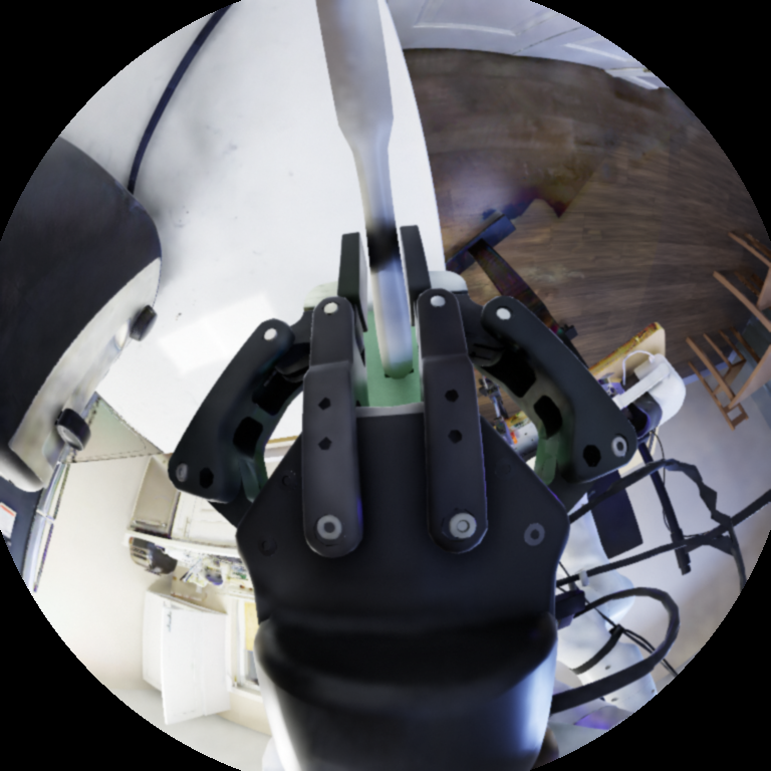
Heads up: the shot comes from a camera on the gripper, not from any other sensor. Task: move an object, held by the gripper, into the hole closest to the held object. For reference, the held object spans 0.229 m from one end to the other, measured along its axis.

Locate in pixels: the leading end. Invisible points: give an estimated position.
[398, 377]
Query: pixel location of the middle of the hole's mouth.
[399, 373]
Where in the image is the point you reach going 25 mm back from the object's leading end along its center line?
[395, 345]
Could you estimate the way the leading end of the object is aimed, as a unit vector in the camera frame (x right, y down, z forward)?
[0.11, 0.66, 0.74]
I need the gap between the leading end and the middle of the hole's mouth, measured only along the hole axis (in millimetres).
2
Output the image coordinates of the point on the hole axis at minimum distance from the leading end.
[398, 371]
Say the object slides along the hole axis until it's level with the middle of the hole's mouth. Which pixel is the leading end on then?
[399, 380]
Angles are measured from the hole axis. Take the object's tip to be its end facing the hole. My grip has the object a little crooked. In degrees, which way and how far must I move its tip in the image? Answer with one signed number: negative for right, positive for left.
-6°
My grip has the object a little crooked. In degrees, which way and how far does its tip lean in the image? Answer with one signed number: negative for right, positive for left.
6°
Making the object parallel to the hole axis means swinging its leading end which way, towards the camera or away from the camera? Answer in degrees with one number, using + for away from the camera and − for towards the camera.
-1
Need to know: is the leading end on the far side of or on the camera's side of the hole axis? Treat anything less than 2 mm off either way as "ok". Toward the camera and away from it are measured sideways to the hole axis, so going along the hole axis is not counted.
Camera's side
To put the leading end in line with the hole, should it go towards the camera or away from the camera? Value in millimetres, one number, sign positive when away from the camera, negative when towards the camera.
5
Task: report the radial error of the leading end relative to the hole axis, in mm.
5
